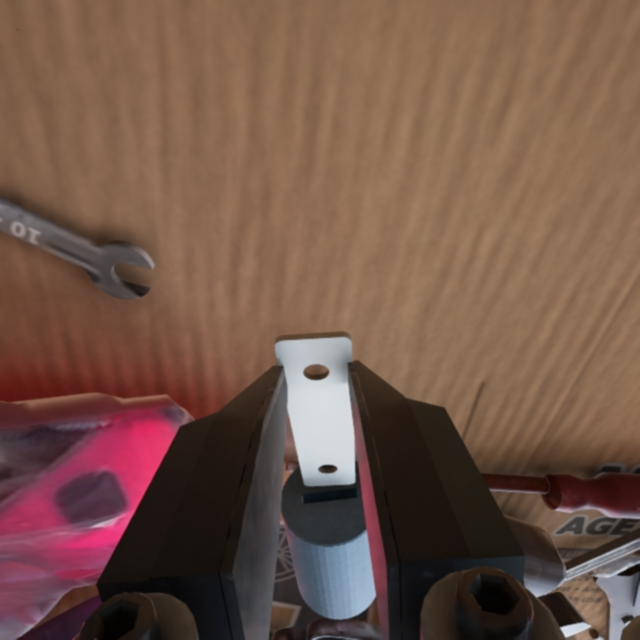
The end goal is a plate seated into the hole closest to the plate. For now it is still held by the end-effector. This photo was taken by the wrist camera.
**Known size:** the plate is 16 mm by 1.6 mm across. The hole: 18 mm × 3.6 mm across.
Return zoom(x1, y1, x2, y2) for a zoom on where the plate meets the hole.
zoom(200, 310, 440, 550)
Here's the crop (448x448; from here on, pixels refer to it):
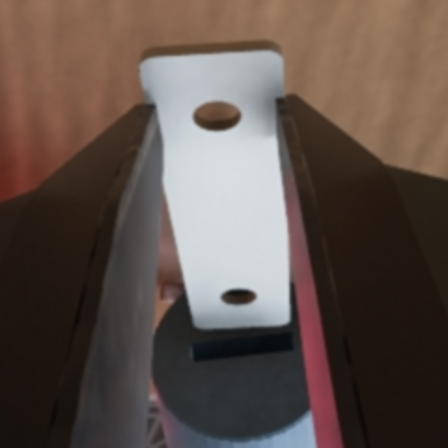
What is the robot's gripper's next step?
Tilt the plate's rear end 10.5° farther from the camera, pivoting on its leading end. Roll it 4.0° counterclockwise, as seen from its rear end. Shift the plate 0.7 mm farther from the camera. Then slide it straight in.
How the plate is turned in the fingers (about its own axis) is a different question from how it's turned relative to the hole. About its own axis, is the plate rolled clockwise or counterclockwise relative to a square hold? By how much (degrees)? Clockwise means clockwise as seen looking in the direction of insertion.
clockwise, 1.2°
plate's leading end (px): (242, 322)
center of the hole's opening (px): (242, 346)
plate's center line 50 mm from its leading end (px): (220, 146)
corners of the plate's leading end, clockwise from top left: (195, 320), (288, 315), (289, 325), (195, 329)
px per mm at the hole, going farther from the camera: 5.1
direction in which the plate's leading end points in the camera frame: [0.07, 0.70, 0.71]
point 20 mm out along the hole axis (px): (234, 273)
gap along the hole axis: 7.9 mm
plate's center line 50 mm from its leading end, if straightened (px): (216, 94)
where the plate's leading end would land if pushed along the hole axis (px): (245, 350)
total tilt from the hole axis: 10.5°
